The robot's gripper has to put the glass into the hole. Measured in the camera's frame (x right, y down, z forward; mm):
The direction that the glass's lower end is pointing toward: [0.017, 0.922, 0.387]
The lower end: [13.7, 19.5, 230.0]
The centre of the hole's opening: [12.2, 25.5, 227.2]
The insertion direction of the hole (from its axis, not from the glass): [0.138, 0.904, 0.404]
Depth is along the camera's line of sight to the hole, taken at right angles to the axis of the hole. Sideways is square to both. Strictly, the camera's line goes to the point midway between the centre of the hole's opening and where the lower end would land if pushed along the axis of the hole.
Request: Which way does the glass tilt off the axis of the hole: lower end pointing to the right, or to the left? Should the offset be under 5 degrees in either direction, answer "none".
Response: Left
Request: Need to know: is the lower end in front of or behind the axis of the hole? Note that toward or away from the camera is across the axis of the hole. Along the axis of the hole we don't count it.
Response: Behind
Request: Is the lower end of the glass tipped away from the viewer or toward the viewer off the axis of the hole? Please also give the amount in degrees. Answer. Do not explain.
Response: 1.2 degrees toward
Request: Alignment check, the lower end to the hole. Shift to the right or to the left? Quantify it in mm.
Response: 2.1 mm left
